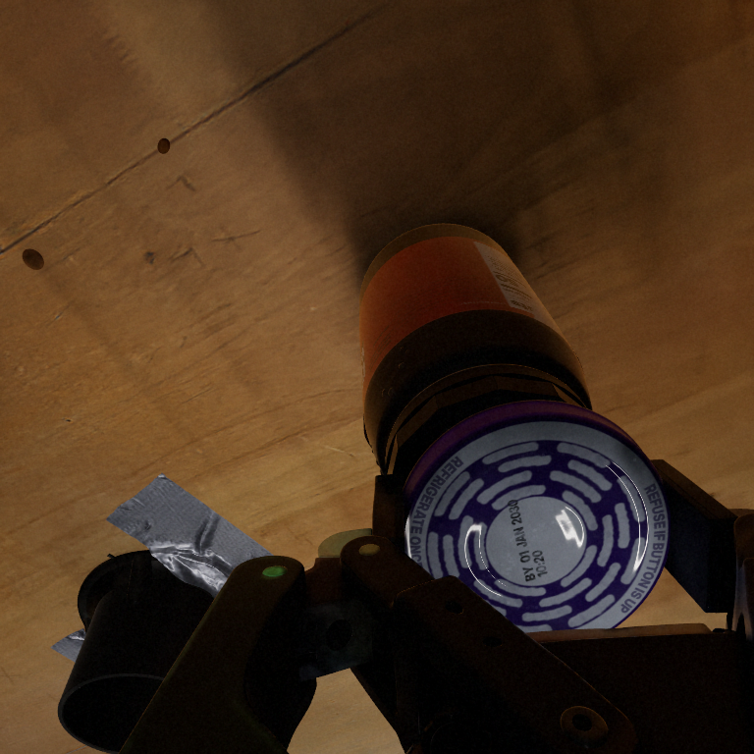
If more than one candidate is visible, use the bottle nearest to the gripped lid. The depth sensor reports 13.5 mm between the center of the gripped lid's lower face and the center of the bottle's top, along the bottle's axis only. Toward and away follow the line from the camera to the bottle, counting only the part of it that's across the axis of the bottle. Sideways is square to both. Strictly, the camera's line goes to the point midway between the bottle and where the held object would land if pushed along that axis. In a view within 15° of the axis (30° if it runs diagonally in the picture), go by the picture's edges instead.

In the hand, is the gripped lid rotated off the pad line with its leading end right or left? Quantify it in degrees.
0 degrees

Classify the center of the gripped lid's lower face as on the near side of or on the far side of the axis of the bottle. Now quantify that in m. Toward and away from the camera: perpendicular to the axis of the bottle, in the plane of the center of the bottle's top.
0.0035 m to the far side

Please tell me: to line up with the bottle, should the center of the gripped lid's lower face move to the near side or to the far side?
near side

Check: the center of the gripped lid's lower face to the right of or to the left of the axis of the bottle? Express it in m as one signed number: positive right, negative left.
0.0035

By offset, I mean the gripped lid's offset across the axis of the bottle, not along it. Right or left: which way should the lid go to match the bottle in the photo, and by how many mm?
Left, 3.5 mm

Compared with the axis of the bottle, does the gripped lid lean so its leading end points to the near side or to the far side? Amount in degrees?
14 degrees to the far side

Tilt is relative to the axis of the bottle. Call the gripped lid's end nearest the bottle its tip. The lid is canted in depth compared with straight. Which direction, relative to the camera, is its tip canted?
Away from the camera

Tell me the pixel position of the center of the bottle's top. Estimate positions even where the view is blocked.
(498, 483)

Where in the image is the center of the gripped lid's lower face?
(527, 524)

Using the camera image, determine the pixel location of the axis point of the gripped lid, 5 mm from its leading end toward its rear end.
(532, 535)

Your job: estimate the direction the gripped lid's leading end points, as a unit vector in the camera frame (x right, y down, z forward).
[-0.01, -0.27, 0.96]

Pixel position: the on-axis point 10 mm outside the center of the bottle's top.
(507, 509)

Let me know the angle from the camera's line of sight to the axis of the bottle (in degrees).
43

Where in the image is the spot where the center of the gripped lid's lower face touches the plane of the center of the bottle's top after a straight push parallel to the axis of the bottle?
(514, 489)

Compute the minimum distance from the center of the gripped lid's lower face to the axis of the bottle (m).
0.0050

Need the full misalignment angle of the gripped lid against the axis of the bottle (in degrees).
15
